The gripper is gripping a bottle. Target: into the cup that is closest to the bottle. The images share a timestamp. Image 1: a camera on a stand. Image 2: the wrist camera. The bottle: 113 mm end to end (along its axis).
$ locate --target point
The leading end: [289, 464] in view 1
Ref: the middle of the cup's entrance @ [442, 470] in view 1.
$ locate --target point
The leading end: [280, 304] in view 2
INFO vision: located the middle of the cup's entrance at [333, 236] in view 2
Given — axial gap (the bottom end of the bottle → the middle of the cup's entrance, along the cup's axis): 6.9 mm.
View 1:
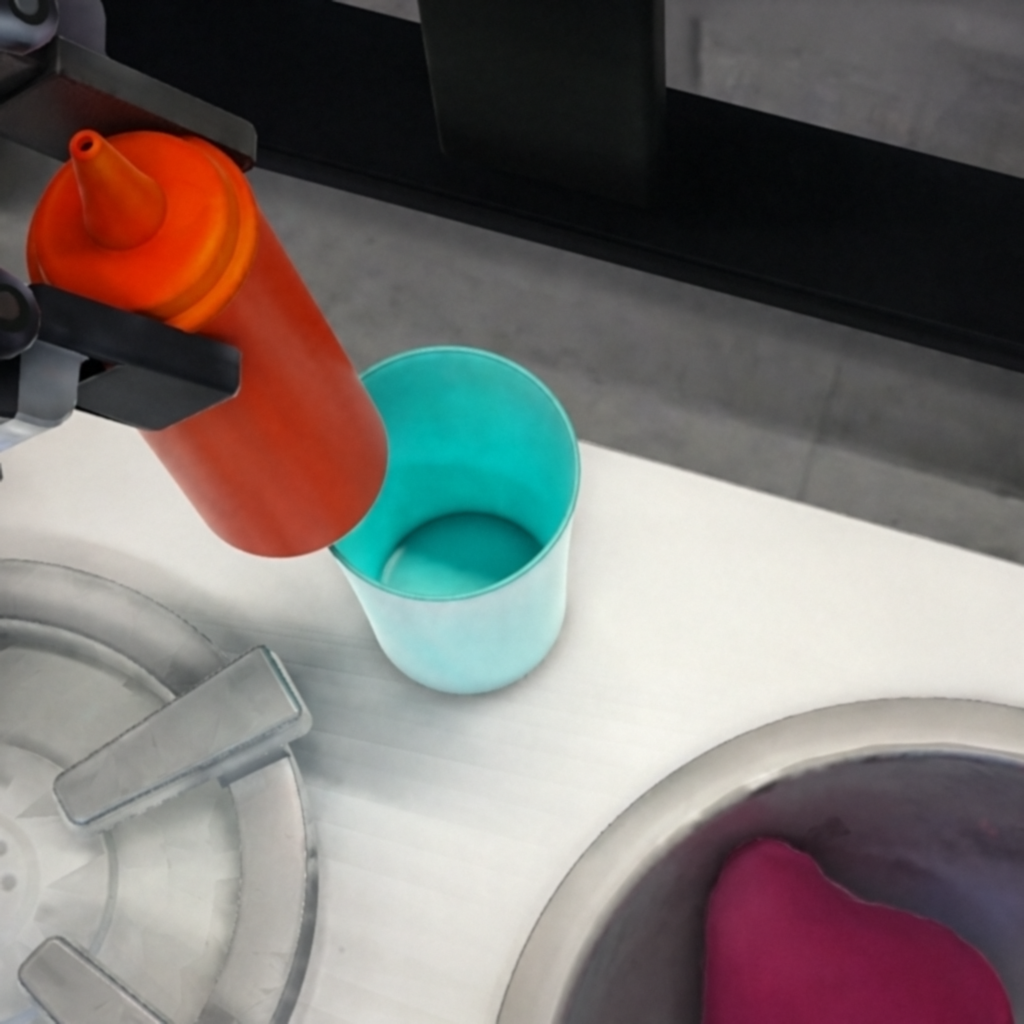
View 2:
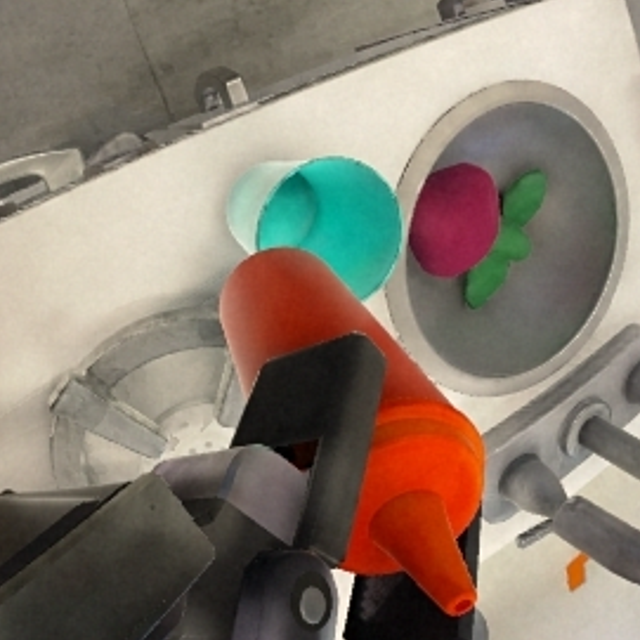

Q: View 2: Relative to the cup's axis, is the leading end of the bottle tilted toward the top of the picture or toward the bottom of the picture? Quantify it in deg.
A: Up, 4 deg

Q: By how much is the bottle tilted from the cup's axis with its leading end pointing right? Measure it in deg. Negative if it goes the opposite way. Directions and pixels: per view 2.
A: 5

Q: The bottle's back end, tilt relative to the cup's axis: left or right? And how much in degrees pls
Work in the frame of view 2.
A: Left, 5 deg

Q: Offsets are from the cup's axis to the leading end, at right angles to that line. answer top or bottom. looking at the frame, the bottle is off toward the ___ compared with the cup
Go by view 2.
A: bottom

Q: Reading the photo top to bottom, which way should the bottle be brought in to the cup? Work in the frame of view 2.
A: Toward the top

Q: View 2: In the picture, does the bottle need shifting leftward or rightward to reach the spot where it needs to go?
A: It needs shifting rightward.

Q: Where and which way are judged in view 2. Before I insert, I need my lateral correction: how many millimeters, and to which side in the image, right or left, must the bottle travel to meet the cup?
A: 19 mm, right
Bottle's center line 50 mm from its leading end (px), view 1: [211, 342]
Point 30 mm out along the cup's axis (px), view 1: [428, 400]
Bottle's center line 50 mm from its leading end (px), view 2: [329, 387]
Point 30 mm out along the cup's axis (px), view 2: [377, 256]
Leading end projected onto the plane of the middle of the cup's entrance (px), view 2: [273, 298]
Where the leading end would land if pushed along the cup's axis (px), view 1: [294, 479]
